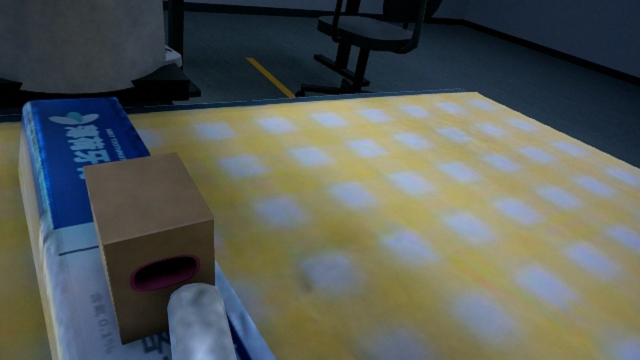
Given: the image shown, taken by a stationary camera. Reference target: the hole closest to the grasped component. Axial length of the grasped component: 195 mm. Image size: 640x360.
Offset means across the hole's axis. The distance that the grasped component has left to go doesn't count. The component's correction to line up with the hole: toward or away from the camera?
Toward

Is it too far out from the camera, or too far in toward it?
Too far out from the camera, 6.6 mm.

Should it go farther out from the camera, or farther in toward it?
Farther in toward the camera, 6.6 mm.

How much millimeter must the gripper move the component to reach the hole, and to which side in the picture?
5.0 mm to the left

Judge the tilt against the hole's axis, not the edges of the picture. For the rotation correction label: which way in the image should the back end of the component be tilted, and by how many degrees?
Right, 12°

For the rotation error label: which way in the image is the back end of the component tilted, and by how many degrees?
Left, 12°

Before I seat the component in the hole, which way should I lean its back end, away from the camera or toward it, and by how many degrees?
Toward the camera, by 5 degrees.

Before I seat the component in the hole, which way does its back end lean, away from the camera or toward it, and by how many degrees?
Away from the camera, by 5 degrees.

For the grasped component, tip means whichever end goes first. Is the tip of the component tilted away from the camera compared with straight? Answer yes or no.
no
